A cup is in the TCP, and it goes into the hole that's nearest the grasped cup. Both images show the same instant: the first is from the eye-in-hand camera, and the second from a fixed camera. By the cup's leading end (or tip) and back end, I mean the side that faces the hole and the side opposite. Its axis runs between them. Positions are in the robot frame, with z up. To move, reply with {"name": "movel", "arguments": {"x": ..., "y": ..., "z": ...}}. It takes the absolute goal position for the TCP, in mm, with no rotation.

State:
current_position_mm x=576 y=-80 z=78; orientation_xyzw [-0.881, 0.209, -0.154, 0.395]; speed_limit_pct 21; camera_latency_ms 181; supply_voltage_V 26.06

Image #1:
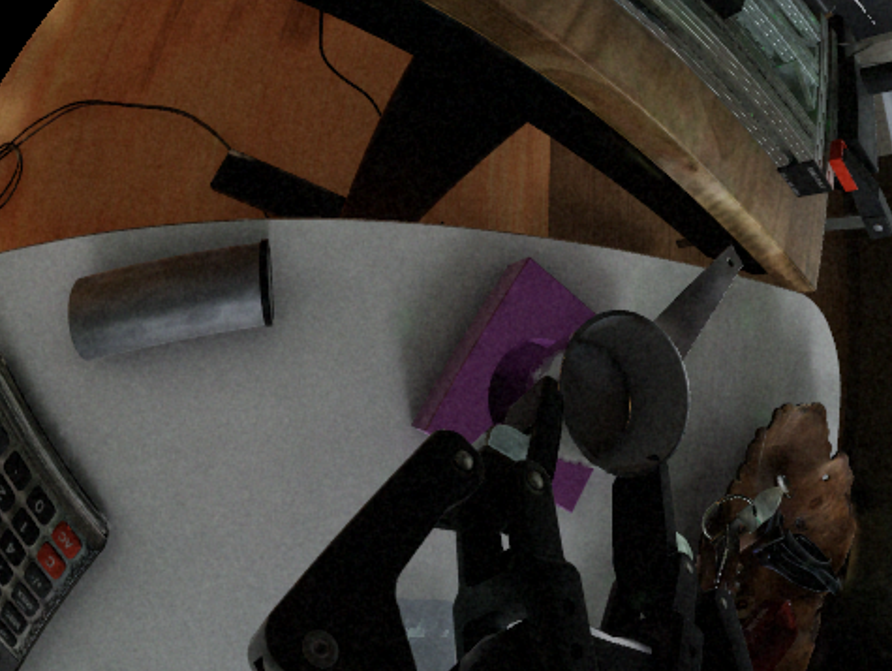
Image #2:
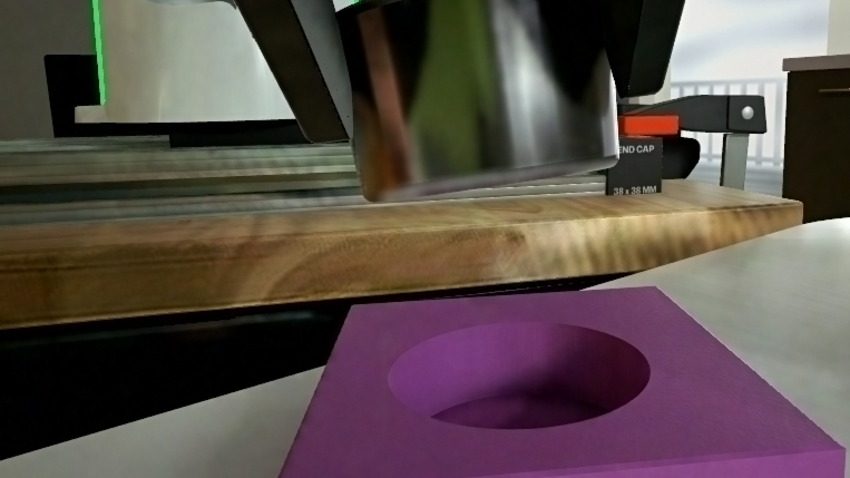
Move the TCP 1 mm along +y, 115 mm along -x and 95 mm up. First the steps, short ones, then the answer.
Now at x=576 y=-80 z=78
Move by x=-115 y=1 z=95
x: 576 - 115 = 461
y: -80 + 1 = -79
z: 78 + 95 = 173
Final answer: {"name": "movel", "arguments": {"x": 461, "y": -79, "z": 173}}
